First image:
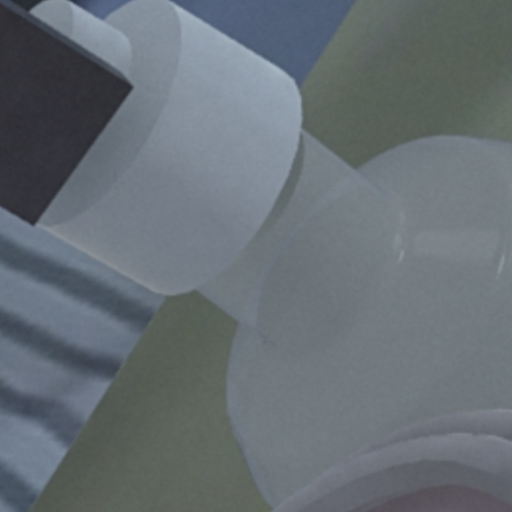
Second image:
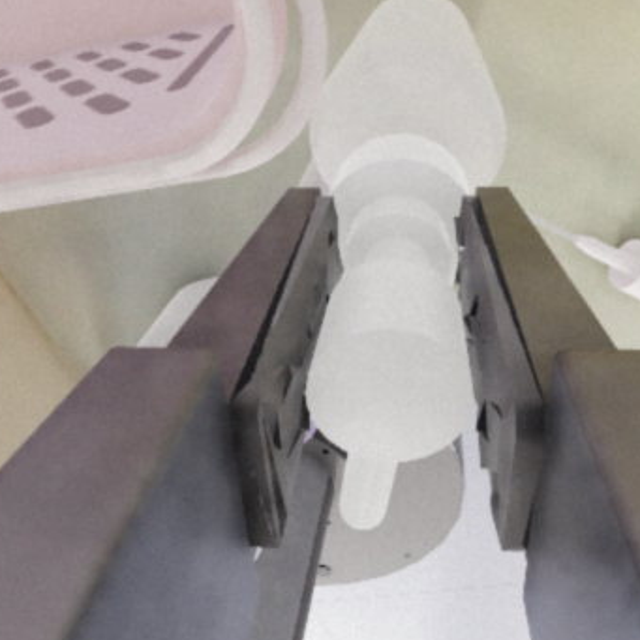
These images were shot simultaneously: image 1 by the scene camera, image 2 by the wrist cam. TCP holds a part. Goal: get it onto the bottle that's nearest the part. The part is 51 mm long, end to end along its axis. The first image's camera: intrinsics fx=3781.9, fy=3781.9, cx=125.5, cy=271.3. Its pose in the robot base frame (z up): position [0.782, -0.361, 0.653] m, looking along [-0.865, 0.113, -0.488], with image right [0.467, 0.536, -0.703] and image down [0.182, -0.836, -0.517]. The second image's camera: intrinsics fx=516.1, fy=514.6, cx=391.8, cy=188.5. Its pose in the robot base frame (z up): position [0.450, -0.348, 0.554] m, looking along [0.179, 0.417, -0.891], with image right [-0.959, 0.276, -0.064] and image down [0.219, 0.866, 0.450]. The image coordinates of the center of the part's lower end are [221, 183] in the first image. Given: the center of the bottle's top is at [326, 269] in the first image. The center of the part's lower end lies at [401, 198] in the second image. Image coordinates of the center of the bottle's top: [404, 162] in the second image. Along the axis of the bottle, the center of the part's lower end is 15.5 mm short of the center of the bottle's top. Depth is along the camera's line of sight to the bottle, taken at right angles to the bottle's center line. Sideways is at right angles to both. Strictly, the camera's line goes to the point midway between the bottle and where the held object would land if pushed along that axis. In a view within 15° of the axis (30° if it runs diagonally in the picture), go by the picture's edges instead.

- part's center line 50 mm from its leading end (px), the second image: [384, 409]
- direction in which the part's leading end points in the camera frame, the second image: [0.05, -0.38, 0.92]
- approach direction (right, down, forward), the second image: [0.06, -0.45, 0.89]
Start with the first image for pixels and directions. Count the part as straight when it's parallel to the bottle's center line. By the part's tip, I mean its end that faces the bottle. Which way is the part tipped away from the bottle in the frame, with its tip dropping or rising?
rising
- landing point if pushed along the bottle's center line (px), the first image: [328, 265]
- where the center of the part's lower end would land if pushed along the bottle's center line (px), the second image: [404, 164]
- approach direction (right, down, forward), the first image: [0.70, 0.52, 0.49]
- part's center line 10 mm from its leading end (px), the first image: [144, 133]
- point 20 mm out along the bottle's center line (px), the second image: [399, 208]
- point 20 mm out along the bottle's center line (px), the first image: [186, 162]
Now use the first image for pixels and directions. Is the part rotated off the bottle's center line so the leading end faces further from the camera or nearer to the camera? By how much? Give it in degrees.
nearer, 1°
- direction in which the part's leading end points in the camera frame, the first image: [0.75, 0.47, 0.46]
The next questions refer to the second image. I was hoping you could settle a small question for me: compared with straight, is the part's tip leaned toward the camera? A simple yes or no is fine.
No
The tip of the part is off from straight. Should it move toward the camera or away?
toward
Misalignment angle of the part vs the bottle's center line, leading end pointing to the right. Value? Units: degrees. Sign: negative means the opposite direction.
-1
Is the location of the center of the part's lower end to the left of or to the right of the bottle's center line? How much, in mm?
right, 0.1 mm
